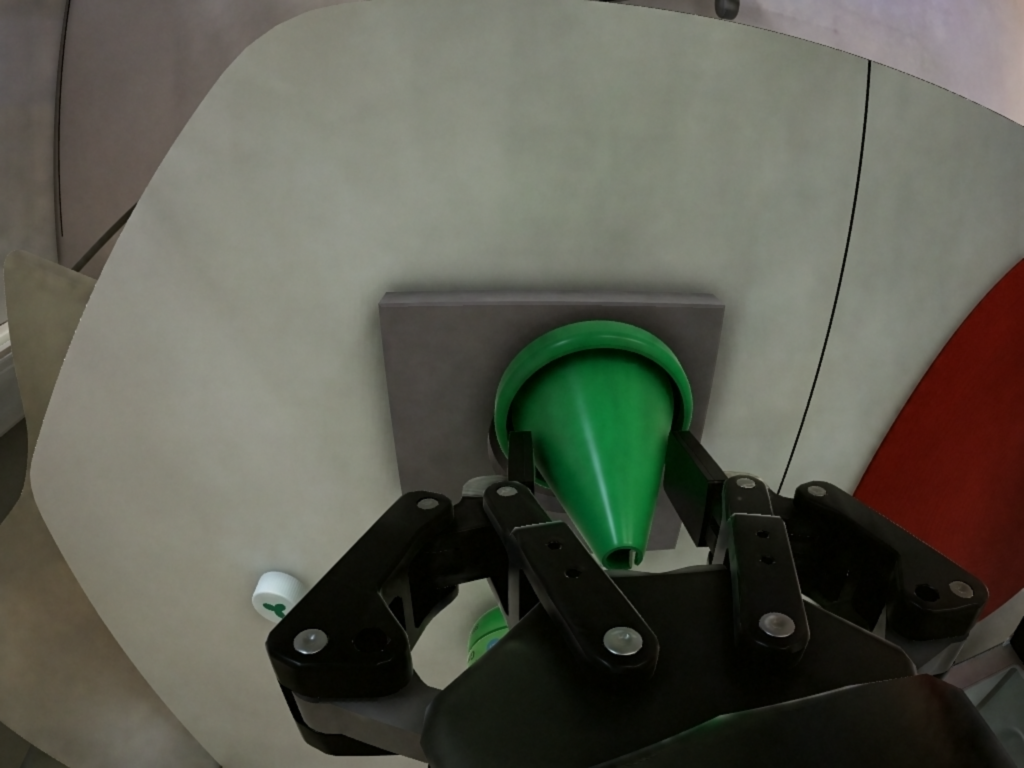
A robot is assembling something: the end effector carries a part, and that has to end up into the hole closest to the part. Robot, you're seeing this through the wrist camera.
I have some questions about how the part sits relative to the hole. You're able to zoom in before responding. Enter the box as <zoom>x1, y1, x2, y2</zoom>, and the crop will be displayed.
<zoom>340, 140, 910, 710</zoom>
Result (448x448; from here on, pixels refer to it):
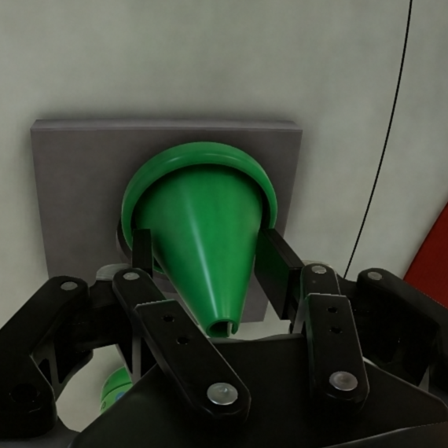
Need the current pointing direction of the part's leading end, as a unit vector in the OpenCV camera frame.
[0.00, -0.55, 0.84]
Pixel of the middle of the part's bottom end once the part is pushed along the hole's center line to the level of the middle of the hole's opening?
(196, 203)
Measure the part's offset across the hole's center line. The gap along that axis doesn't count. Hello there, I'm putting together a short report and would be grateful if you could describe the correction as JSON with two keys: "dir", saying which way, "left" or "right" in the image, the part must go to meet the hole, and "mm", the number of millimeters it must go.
{"dir": "left", "mm": 8}
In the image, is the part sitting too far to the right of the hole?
Yes
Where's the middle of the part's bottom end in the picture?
(198, 210)
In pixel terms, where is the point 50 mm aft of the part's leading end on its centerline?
(214, 290)
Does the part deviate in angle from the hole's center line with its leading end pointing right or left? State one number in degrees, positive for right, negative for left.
2.3
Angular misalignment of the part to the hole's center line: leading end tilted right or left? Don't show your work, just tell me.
Right
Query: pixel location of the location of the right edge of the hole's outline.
(257, 221)
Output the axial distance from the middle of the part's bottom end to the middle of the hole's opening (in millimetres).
7 mm
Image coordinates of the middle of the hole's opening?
(188, 239)
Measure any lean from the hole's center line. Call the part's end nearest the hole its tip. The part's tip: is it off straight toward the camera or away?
Toward, by 5.5°.
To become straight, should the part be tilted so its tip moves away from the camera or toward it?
It should be tilted so its tip moves away from the camera.
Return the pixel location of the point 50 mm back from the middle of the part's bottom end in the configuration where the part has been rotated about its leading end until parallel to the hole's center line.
(217, 279)
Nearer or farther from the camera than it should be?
nearer
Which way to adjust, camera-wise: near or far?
Far.
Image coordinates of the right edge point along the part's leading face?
(272, 193)
